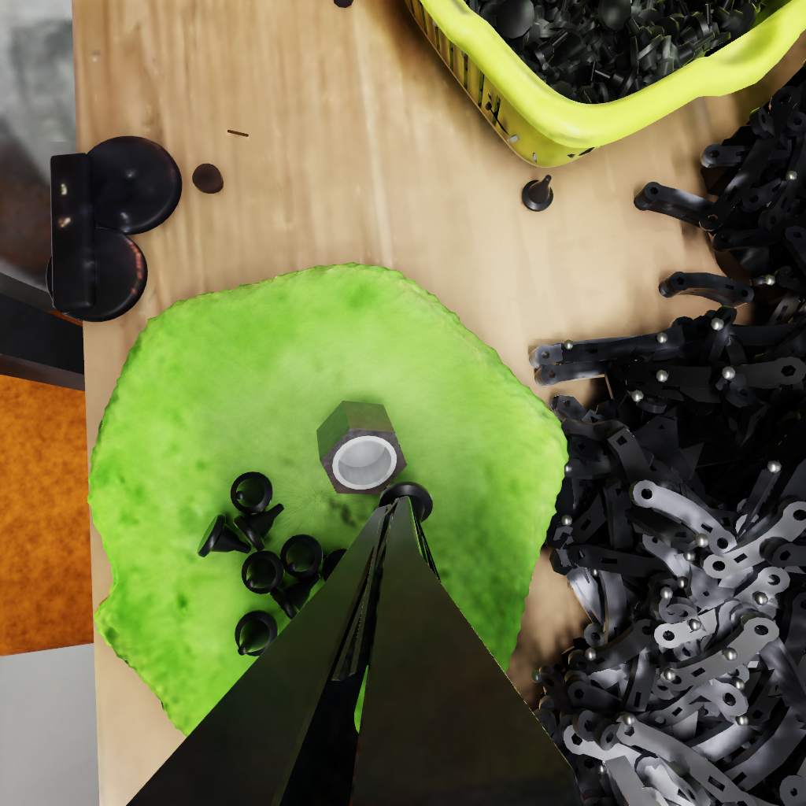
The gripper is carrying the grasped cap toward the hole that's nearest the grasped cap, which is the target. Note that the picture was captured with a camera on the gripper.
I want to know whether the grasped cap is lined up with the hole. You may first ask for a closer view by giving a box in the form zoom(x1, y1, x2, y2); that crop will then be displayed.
zoom(280, 450, 490, 660)
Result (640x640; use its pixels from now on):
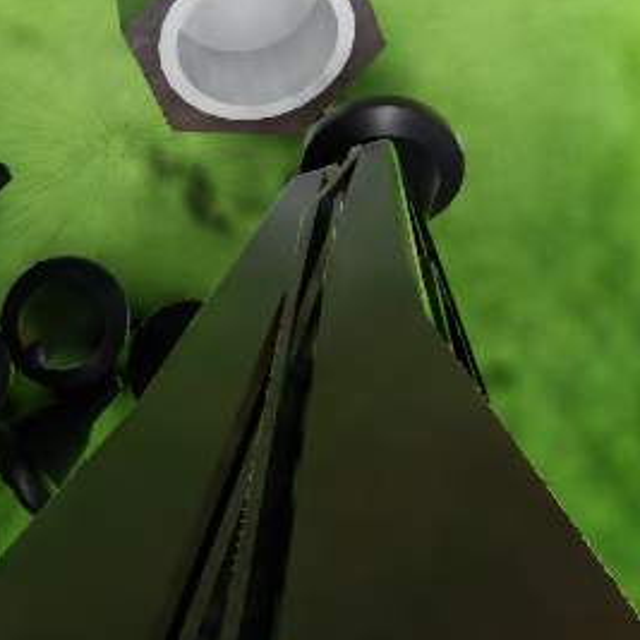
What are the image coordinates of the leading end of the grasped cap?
(381, 153)
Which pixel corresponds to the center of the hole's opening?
(258, 40)
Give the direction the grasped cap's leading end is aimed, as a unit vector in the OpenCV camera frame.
[-0.05, -0.47, 0.88]
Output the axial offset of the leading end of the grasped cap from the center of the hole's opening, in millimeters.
17.2 mm
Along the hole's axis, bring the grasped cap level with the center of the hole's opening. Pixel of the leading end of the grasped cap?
(344, 50)
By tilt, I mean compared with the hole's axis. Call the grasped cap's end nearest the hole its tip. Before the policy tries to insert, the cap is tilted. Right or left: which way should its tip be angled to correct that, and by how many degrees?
Left, 10 degrees
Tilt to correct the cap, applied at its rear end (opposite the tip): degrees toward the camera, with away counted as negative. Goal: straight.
-3°
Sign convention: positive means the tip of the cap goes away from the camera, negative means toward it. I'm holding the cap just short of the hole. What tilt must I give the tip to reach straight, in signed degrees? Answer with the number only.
-3
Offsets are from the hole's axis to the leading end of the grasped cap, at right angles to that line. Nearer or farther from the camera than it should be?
farther
